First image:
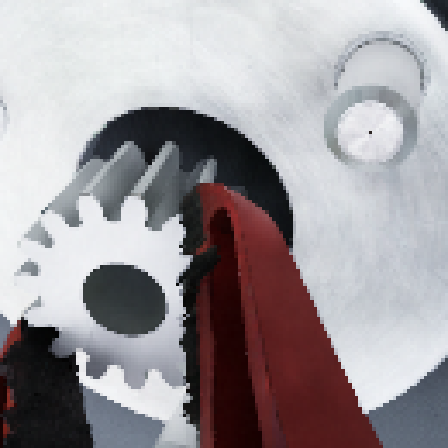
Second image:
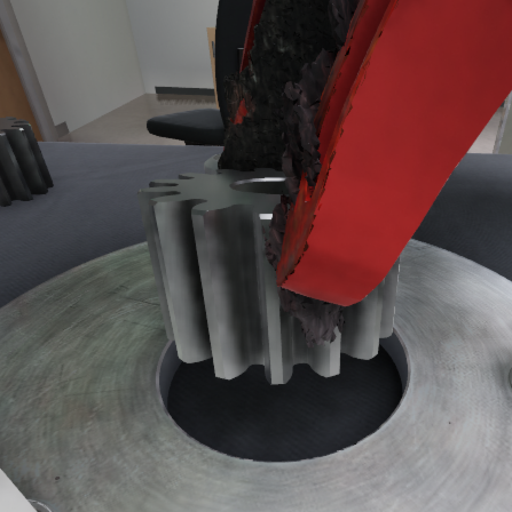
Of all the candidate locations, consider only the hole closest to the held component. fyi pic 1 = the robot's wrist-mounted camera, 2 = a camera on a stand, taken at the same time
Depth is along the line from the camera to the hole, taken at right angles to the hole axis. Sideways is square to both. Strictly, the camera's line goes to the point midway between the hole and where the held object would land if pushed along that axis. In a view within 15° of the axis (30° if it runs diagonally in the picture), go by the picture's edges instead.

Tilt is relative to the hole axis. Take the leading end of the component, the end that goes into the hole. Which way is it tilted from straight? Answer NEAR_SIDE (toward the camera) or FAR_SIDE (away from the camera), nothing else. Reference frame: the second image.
NEAR_SIDE
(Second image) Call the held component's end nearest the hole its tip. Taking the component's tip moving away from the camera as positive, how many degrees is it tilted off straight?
-9°
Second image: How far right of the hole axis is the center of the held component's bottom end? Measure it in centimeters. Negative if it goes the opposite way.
0.0
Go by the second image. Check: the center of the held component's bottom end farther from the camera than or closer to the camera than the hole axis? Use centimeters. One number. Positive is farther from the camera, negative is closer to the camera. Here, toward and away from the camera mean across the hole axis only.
0.0
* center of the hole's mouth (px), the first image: (177,216)
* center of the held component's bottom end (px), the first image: (159,235)
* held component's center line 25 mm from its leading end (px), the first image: (124,300)
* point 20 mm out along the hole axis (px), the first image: (140,264)
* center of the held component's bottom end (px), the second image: (283,319)
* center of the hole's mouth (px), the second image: (287,353)
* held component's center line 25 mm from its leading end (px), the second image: (278,186)
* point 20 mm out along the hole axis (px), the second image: (284,270)
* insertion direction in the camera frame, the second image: [-0.05, 0.79, 0.61]
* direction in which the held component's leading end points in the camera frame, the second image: [-0.03, 0.88, 0.48]
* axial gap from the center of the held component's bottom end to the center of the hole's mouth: 0.9 cm
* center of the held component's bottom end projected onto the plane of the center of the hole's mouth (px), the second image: (285,354)
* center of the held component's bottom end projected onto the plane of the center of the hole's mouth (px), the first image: (175,214)
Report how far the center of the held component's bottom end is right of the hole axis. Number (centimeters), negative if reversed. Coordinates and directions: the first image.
0.0
